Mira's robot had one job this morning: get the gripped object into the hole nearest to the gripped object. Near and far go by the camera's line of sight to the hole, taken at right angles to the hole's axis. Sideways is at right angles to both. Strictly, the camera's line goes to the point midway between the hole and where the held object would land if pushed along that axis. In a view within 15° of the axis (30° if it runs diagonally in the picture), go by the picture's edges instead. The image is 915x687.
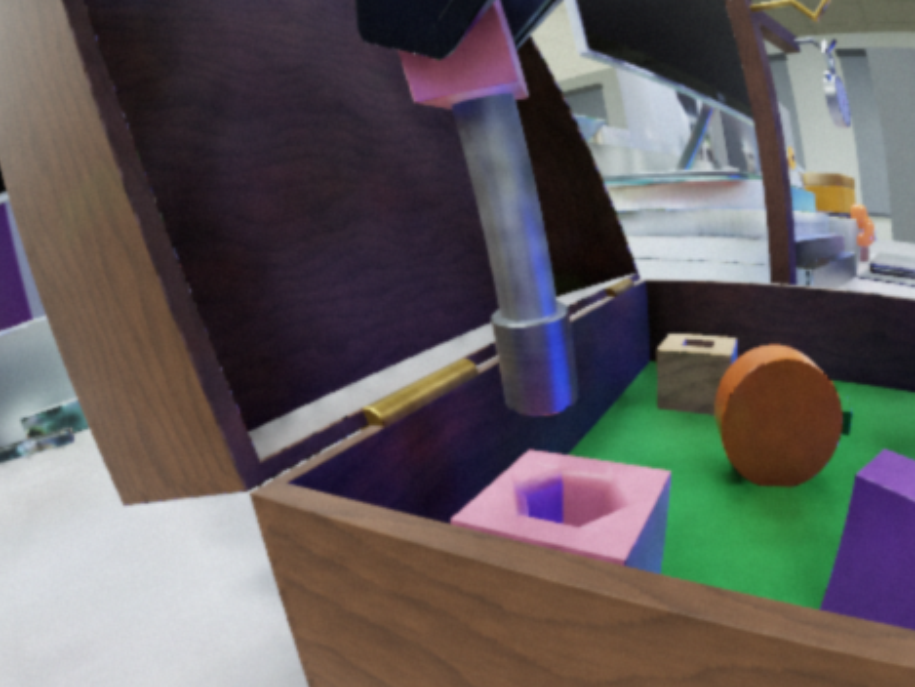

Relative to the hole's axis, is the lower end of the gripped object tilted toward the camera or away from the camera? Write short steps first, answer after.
If it were straight, the gripped object would be seen about 72° from end-on
It's seen about 63° from end-on
Its rear end leans 72 - 63 = 9° toward the camera, so its lower end points away from the camera
=> Away
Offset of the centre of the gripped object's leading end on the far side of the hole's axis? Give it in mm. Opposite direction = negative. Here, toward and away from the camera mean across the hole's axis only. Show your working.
Lower end at (542, 398), hole at (569, 493)
Gap along the axis ≈ 12.1 mm
Pushed straight in, it lands at (545, 471)
Its miss has a component of 23.2 px away from the camera
Scale that way ≈ 2.94 px/mm
Offset = 23.2 / 2.94 = 7.9 mm
=> 7.9
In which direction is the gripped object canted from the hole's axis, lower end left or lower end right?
Right
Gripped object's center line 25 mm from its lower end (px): (515, 235)
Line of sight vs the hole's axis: 62 degrees
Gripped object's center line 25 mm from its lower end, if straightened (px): (523, 231)
